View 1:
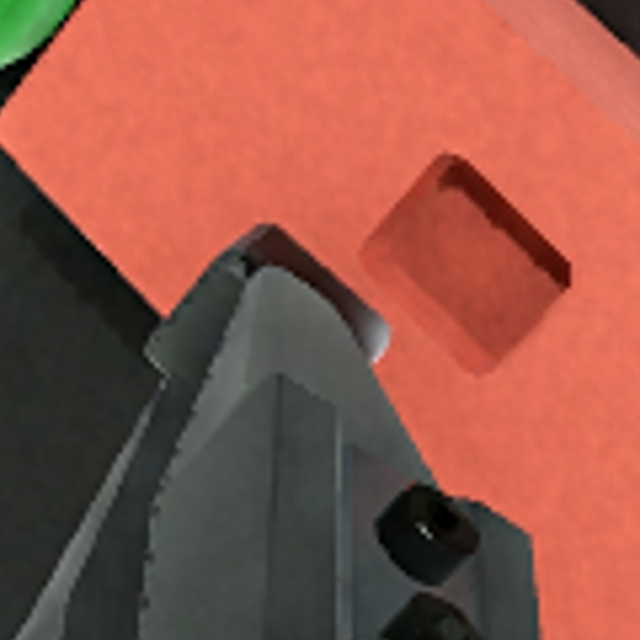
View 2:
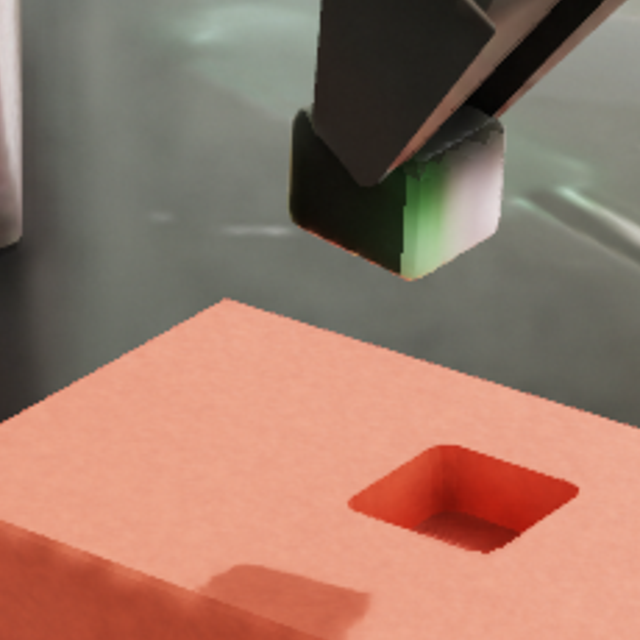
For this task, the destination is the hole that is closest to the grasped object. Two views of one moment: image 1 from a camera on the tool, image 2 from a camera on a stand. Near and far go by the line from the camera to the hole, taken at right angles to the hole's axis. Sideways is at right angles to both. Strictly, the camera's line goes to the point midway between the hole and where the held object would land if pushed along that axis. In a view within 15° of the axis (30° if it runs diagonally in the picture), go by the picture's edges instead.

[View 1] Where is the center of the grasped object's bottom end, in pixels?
(292, 321)

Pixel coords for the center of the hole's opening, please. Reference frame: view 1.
(463, 264)

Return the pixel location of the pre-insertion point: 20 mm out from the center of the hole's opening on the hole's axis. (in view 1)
(372, 299)

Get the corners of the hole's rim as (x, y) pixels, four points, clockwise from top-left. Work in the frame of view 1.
(447, 143), (581, 272), (479, 386), (350, 257)

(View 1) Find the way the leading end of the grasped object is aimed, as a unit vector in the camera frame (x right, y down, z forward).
[0.40, -0.17, 0.90]

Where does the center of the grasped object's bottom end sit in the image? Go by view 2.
(393, 231)

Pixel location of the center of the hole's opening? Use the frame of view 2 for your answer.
(463, 496)

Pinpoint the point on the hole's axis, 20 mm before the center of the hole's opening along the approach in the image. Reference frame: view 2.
(450, 283)

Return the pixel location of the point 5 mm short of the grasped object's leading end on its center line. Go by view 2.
(396, 178)

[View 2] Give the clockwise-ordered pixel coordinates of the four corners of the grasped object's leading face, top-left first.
(279, 226), (373, 172), (505, 235), (413, 292)

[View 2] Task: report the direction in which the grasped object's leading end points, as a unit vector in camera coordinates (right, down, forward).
[-0.09, 0.79, 0.60]

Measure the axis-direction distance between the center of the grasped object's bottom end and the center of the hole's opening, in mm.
25.5

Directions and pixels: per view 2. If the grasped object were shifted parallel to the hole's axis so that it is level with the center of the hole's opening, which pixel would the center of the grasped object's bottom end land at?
(411, 507)

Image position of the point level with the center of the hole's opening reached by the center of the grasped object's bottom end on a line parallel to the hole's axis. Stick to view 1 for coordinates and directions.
(416, 274)

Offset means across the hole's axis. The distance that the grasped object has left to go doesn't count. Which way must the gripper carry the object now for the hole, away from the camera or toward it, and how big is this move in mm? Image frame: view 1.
Toward the camera, 4.5 mm.

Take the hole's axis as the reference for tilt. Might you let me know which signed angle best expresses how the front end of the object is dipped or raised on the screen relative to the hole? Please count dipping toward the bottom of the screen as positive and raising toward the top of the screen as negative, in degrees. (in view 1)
-9.1°

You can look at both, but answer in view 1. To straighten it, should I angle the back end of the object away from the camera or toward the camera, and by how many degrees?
Away from the camera, 2.9 degrees

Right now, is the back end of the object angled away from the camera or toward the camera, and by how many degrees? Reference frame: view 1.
Toward the camera, 2.9 degrees

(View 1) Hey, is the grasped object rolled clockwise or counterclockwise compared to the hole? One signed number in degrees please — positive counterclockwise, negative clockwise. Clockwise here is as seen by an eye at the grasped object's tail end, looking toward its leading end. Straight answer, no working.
-0.1
